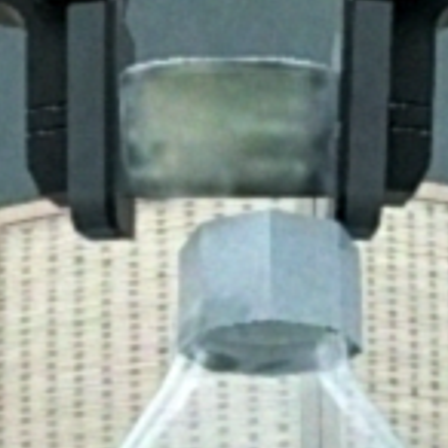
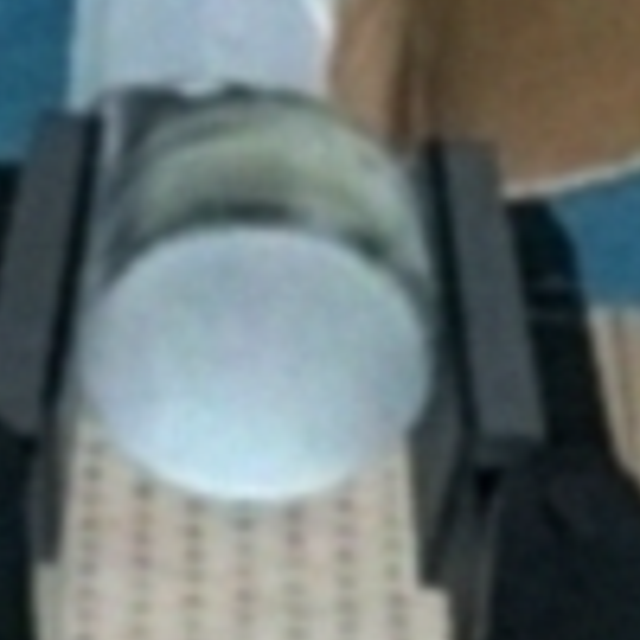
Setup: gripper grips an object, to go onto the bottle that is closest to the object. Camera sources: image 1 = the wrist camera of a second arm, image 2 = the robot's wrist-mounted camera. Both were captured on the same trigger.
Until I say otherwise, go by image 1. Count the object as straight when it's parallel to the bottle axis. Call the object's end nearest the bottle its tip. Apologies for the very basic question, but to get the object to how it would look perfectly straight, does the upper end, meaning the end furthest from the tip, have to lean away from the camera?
Yes
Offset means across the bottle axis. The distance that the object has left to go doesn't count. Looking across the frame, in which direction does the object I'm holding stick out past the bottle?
To the left.
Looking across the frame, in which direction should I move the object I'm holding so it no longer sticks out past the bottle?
To the right.
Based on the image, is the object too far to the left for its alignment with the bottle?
Yes
